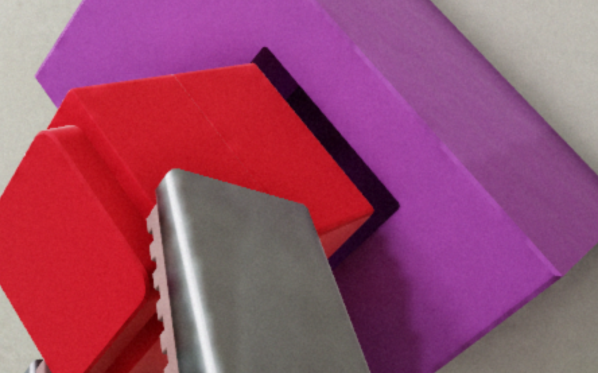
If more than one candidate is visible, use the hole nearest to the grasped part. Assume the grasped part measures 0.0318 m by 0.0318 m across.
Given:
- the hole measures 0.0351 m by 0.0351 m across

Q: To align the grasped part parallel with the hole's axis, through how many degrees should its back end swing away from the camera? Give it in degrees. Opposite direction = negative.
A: -4

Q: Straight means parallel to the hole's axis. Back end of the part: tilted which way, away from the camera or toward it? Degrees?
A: Away from the camera, 4°

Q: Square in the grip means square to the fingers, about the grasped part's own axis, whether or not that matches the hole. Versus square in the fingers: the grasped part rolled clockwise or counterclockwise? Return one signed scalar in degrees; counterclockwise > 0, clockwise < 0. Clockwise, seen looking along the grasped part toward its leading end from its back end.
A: -1
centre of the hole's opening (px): (267,189)
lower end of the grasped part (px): (259,194)
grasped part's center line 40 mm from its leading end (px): (73,256)
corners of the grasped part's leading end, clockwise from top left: (253,61), (376,210), (265,321), (164,181)
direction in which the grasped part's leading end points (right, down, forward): [0.64, -0.14, 0.75]
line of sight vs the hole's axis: 36°
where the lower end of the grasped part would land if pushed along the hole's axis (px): (269,191)
